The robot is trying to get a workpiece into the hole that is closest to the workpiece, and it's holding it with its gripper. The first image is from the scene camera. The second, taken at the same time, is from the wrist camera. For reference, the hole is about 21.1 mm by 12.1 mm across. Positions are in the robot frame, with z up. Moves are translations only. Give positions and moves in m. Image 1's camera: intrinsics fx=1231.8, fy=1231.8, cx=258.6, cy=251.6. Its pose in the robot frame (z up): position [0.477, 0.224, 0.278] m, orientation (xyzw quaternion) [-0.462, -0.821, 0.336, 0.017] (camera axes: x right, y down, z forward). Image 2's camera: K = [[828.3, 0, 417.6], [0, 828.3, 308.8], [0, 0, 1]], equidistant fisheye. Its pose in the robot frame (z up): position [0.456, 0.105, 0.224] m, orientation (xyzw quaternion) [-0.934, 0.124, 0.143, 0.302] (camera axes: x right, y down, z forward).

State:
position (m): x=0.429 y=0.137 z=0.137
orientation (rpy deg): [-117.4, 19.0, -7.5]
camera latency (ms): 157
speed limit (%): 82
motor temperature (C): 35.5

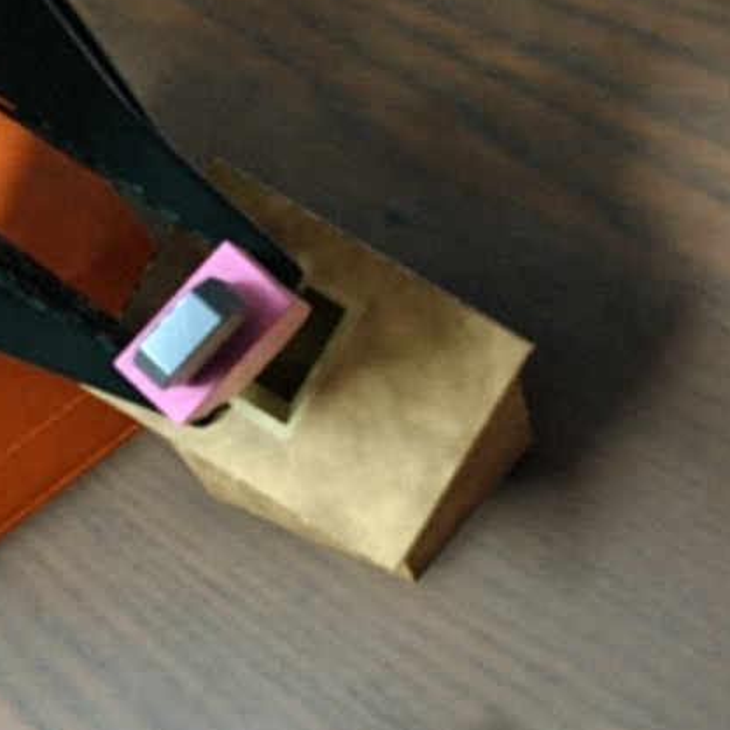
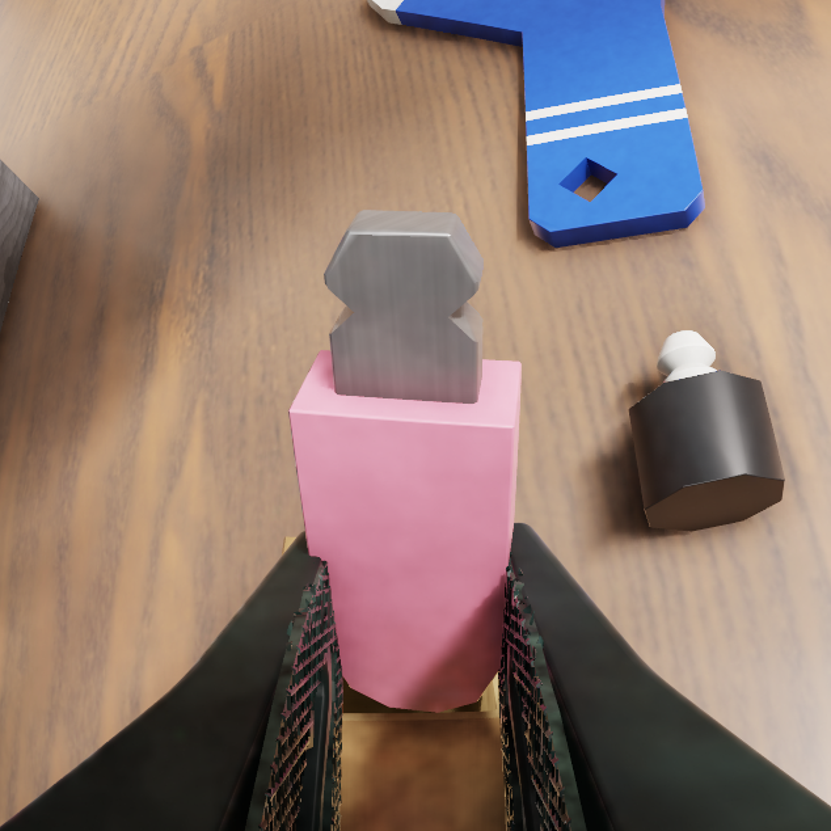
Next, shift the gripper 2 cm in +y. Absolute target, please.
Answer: x=0.429 y=0.157 z=0.137
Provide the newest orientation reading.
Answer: [-117.4, 19.0, -7.5]
